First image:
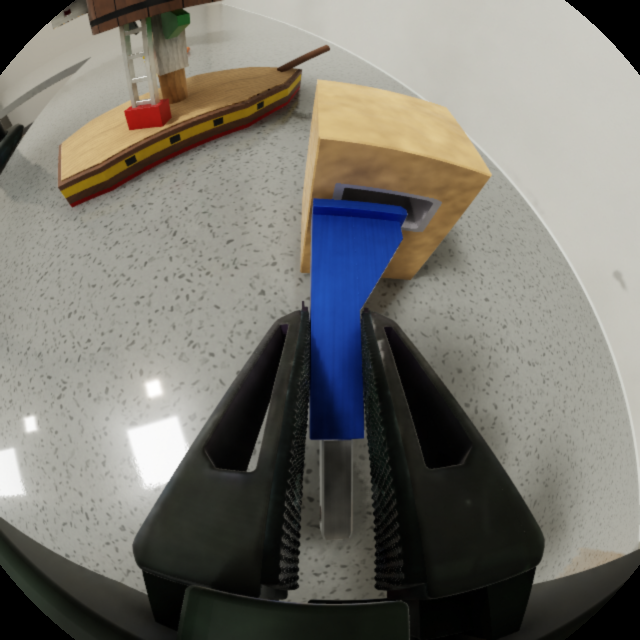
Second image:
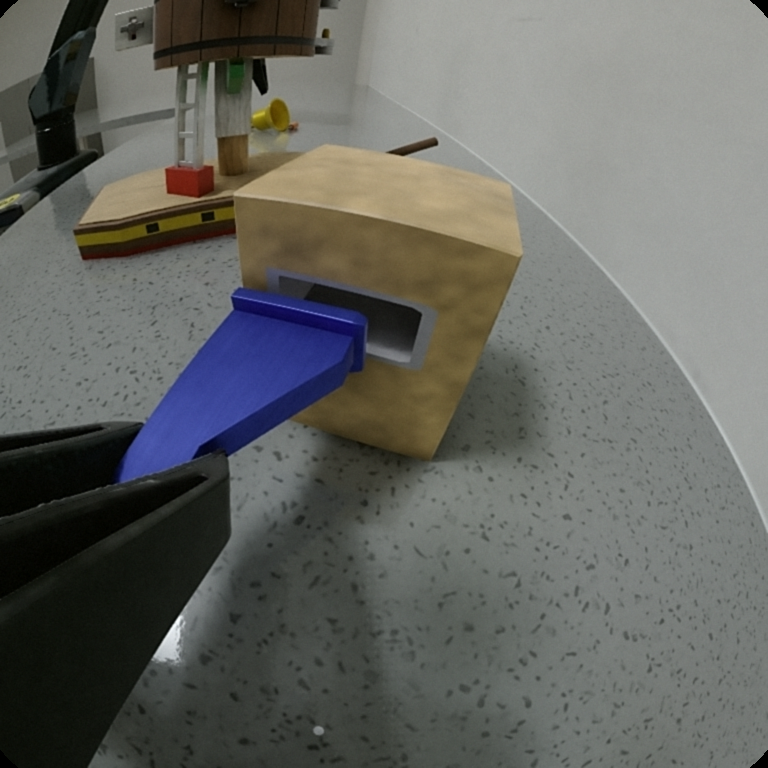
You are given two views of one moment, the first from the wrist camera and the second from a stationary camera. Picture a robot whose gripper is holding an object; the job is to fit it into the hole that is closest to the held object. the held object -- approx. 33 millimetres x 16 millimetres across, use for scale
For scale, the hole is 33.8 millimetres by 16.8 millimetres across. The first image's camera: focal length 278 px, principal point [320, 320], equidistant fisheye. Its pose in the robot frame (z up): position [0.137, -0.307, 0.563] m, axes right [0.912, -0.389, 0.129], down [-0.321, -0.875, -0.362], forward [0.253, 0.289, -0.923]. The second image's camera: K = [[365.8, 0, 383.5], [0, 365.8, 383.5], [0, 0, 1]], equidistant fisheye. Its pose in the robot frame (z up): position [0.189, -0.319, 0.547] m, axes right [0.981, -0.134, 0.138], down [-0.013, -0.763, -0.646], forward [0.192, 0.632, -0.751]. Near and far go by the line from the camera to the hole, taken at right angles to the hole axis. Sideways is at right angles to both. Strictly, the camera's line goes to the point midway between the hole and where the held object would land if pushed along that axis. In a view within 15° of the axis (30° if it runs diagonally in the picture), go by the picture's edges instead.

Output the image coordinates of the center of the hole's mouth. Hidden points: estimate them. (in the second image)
[345, 320]

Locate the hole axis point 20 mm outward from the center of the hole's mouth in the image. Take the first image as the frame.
[393, 253]

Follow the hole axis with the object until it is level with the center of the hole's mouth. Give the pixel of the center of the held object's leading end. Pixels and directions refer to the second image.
[305, 319]

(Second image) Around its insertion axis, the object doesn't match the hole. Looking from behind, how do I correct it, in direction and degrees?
Clockwise by 2.6°

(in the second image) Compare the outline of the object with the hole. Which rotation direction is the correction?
Clockwise

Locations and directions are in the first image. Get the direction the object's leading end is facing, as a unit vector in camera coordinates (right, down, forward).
[0.00, -0.94, 0.35]

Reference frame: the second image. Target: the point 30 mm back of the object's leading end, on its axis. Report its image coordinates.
[240, 423]

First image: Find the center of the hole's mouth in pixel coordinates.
[384, 209]

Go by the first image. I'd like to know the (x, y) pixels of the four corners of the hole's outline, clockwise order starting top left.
[344, 187], [434, 201], [416, 229], [336, 219]

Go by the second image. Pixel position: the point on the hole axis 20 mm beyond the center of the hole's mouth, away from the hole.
[312, 381]

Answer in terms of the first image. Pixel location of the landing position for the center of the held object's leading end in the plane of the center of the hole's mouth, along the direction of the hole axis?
[356, 211]

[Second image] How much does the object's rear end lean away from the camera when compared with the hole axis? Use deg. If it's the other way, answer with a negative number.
1.4

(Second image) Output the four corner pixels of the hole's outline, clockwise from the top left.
[278, 275], [423, 310], [408, 364], [281, 329]

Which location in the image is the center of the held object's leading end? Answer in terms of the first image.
[357, 216]

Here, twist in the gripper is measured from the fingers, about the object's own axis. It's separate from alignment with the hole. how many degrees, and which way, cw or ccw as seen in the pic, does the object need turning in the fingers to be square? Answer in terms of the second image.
7.0° ccw

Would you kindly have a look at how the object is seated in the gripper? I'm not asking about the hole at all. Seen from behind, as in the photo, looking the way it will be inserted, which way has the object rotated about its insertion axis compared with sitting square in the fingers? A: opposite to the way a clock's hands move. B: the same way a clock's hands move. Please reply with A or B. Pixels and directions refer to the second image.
B

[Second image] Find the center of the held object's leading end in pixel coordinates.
[301, 324]

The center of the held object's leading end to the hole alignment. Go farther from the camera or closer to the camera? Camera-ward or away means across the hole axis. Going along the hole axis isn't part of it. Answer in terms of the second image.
closer
